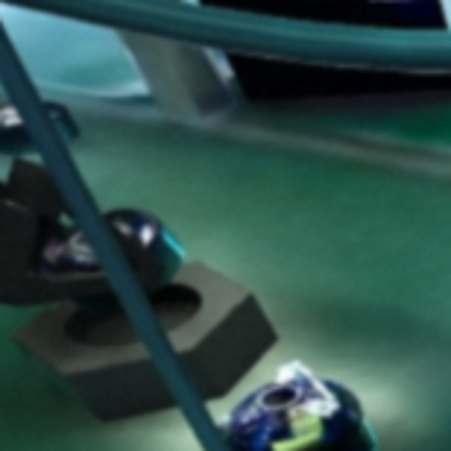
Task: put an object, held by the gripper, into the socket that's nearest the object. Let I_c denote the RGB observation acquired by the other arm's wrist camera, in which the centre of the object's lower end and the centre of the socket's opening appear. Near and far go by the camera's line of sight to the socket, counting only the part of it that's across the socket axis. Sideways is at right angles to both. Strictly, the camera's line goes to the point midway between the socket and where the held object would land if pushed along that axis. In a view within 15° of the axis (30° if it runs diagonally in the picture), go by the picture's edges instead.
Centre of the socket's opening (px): (135, 313)
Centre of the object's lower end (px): (126, 272)
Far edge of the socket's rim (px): (118, 289)
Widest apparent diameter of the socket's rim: 140 px
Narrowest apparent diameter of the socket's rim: 57 px
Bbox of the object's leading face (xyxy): [66, 235, 185, 311]
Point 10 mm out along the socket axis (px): (123, 297)
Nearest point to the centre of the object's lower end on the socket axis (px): (116, 287)
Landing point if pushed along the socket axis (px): (144, 297)

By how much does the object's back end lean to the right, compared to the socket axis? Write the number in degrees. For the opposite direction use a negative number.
-11

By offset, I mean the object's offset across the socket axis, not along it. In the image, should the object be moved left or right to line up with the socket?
Left

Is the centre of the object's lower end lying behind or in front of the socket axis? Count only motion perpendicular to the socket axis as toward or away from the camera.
Behind

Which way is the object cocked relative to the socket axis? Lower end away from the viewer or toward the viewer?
Away

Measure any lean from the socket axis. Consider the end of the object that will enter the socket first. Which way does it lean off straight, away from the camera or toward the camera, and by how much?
Away from the camera, 4°
